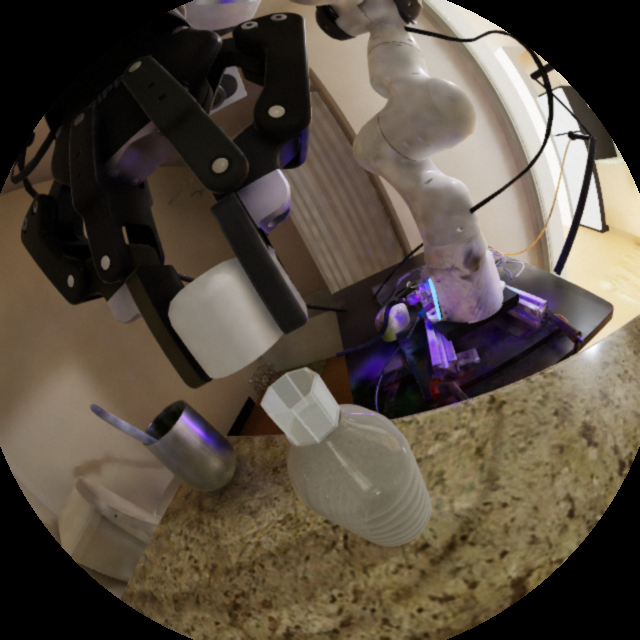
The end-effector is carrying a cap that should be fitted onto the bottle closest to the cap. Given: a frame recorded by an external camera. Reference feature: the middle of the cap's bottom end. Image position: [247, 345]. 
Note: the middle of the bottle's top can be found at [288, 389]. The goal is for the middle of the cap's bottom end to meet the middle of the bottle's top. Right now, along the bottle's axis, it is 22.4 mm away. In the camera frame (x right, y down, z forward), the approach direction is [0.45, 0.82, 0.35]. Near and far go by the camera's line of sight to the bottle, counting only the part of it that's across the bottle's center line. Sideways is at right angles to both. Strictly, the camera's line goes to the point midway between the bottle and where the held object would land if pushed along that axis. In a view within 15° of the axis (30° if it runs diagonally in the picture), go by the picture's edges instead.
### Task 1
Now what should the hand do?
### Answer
Shift the cap 2.3 mm right and 4.1 mm farther from the camera. Then guide it straight on.
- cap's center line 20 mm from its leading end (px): [208, 287]
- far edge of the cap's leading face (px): [241, 336]
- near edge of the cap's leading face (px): [256, 360]
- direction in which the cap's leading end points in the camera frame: [0.47, 0.81, 0.34]
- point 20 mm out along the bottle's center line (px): [255, 344]
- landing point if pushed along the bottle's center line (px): [286, 398]
